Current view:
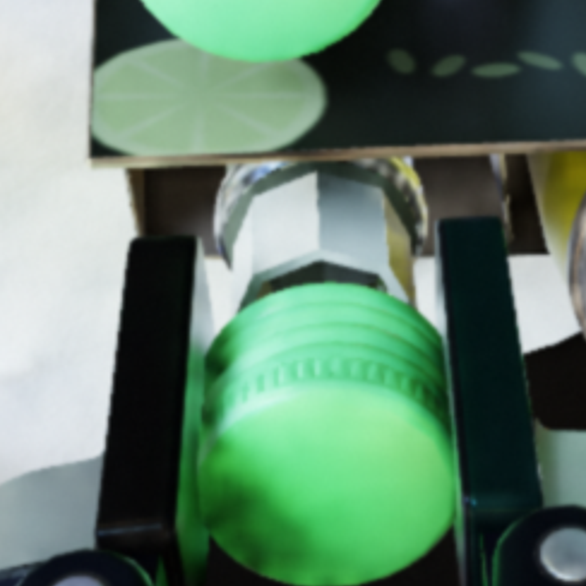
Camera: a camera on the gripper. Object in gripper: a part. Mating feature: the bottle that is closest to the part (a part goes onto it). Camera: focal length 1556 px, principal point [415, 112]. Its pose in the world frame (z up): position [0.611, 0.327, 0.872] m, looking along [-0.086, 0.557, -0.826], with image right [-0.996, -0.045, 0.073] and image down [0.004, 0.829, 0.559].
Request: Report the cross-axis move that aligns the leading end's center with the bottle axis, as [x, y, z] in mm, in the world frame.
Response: [-0.1, 4.1, 0.0]

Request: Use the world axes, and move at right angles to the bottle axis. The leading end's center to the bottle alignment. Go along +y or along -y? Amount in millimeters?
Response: +y, 4 mm

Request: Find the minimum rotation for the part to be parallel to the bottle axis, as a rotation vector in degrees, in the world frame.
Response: [-5, -1, 0]

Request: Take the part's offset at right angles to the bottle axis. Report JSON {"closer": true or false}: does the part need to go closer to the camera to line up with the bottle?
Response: {"closer": false}

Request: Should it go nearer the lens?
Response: No

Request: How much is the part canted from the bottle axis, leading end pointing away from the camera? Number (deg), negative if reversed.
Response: +5

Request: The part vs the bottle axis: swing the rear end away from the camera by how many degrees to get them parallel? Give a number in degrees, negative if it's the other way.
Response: +5

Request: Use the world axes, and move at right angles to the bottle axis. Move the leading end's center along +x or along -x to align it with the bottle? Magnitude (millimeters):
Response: 0 mm

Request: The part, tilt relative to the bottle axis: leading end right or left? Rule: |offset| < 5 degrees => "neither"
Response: neither

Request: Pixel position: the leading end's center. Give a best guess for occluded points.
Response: [327, 378]

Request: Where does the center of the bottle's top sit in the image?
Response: [324, 320]

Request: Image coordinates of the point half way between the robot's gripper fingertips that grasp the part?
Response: [324, 300]

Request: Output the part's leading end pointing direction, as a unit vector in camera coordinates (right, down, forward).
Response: [-0.06, -0.48, 0.88]

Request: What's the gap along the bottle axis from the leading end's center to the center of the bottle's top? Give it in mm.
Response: 13 mm

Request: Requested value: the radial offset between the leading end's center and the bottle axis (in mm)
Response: 4 mm
